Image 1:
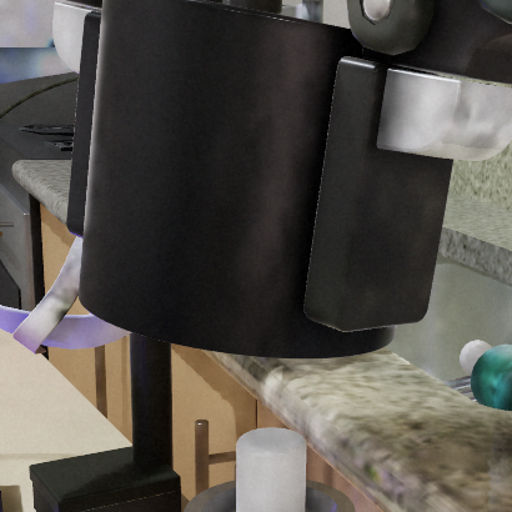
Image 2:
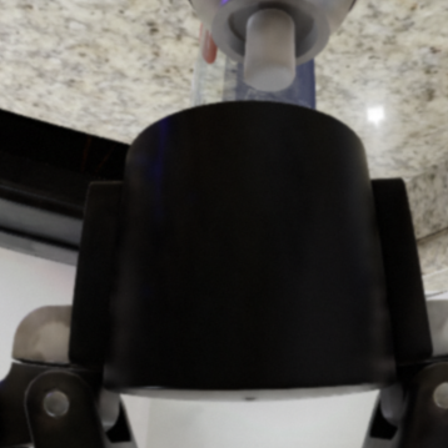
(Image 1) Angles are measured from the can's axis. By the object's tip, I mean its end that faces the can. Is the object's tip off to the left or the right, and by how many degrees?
The left, 7°

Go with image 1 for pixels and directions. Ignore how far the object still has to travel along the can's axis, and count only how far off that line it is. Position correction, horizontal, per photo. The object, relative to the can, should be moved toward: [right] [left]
Right

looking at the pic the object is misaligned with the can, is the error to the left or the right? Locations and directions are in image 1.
to the left
